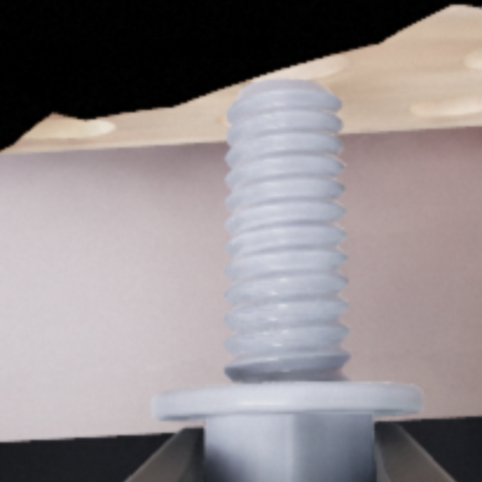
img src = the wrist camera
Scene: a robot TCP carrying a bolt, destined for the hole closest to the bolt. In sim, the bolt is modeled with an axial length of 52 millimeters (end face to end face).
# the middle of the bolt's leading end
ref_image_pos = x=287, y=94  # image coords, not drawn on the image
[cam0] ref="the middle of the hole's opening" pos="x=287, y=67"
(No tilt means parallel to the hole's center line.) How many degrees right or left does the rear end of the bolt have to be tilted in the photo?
4° right.
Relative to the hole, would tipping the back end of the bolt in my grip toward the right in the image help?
Yes
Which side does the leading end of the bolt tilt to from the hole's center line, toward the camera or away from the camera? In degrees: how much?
away, 7°
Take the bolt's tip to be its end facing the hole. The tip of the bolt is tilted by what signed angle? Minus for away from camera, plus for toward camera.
-7°
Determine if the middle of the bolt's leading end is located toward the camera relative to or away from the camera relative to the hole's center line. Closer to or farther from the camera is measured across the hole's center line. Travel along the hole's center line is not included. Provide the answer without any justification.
toward
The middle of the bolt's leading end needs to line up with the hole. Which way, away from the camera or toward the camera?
away
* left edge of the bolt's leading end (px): x=235, y=95
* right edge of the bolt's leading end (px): x=340, y=93
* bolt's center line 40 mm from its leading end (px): x=292, y=403
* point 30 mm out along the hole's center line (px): x=304, y=282
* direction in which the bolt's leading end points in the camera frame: [-0.03, -0.92, 0.38]
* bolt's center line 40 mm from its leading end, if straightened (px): x=312, y=401
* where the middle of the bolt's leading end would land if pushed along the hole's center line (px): x=284, y=60
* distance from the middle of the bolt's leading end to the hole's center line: 3.9 mm
